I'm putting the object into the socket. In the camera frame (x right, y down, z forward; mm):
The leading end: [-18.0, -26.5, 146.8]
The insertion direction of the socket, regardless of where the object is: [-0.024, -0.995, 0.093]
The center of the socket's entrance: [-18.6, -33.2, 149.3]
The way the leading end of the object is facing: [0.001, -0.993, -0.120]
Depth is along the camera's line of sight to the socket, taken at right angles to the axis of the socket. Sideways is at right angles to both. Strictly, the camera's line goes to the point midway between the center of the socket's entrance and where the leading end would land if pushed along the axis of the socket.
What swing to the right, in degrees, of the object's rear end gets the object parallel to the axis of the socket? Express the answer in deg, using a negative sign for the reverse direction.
0
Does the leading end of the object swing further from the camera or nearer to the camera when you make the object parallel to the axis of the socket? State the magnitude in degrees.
12° further
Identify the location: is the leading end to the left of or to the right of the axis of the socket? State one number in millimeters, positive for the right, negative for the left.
0.2
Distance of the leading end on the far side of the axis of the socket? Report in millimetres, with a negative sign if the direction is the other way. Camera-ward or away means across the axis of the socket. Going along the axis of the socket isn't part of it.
-2.0
